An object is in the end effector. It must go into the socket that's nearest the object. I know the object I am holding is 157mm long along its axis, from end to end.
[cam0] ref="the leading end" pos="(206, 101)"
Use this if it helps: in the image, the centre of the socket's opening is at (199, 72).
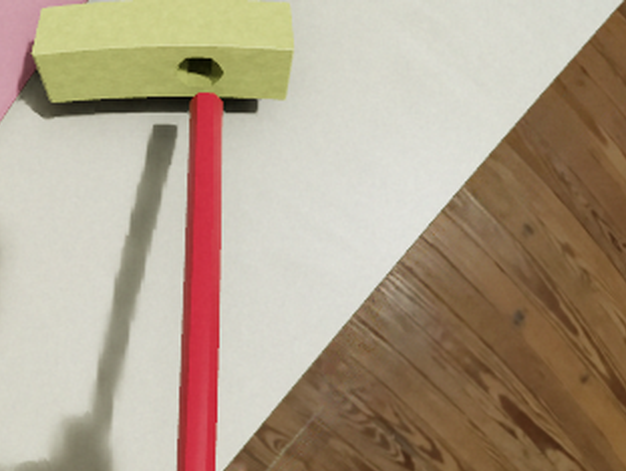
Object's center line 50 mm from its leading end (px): (202, 253)
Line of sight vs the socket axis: 46.5°
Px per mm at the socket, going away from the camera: 2.3
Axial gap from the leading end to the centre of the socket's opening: 10.2 mm
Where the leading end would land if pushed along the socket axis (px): (206, 76)
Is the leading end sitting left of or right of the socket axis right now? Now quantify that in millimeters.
Right, 2.1 mm
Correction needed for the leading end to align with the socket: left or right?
Left
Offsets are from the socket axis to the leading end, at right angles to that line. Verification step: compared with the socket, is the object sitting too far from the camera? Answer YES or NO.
YES
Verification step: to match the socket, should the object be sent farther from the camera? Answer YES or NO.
NO
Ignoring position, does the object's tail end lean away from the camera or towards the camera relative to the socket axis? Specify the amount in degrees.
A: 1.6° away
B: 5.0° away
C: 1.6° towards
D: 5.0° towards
C
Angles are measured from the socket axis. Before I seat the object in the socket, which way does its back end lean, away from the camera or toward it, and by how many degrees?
Toward the camera, by 1.6 degrees.
